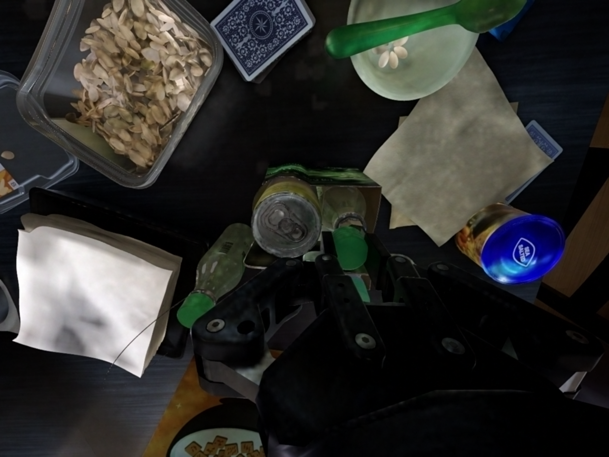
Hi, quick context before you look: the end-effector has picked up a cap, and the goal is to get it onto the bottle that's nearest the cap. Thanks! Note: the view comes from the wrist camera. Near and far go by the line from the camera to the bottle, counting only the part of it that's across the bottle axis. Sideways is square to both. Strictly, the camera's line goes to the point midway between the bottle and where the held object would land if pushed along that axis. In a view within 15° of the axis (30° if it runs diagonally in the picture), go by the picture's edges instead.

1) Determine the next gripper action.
Move the cap 7.0 mm right. Then slide it straight on.
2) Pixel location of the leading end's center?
(345, 242)
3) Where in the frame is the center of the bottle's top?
(353, 237)
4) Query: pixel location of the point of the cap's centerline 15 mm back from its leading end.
(348, 251)
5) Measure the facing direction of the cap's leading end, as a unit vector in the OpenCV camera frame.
[0.00, -0.38, 0.93]
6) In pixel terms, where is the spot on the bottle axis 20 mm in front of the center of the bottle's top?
(359, 249)
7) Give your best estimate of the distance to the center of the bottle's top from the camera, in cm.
18.2 cm
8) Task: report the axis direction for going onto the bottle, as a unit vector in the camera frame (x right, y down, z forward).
[0.01, -0.37, 0.93]
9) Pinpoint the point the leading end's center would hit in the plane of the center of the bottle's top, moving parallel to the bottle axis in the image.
(344, 240)
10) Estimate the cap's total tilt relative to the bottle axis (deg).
0°
